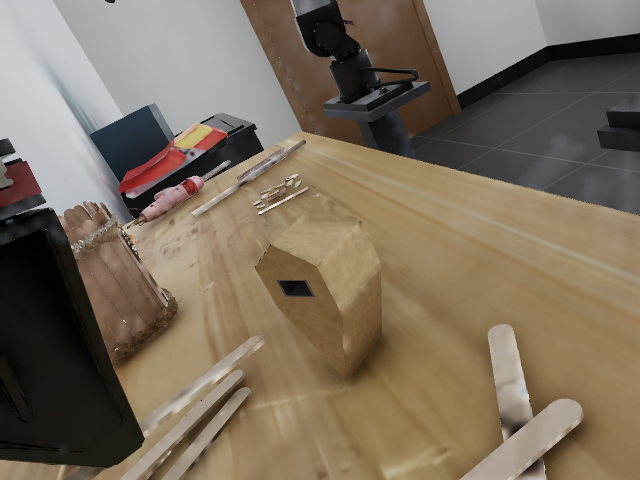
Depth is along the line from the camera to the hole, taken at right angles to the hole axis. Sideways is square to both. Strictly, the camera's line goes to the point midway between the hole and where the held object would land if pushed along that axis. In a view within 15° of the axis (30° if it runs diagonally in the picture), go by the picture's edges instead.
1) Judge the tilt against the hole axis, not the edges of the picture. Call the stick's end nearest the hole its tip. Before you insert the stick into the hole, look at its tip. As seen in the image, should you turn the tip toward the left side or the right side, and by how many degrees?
The left side, 8.3 degrees
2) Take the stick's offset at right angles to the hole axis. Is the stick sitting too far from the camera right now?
Yes
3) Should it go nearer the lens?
Yes
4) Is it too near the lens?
No
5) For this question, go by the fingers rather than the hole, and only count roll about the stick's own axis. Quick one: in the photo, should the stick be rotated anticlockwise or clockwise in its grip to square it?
It should be rotated clockwise in its grip.
